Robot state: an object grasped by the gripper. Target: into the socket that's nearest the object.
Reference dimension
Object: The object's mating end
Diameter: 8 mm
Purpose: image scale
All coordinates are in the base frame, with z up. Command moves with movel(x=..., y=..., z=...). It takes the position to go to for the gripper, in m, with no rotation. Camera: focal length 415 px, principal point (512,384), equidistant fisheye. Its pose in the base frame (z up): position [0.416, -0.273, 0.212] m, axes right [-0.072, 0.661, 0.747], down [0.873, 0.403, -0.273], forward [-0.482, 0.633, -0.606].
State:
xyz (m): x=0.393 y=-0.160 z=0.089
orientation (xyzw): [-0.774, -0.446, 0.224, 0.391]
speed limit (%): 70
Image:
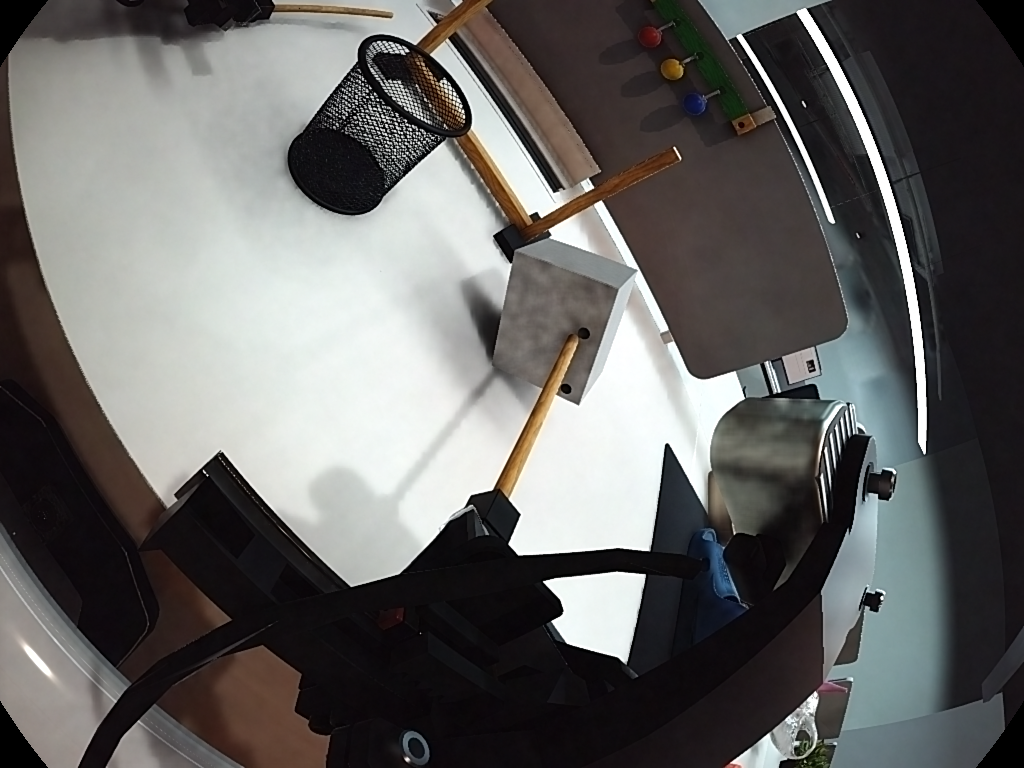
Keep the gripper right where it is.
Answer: movel(x=0.393, y=-0.160, z=0.089)
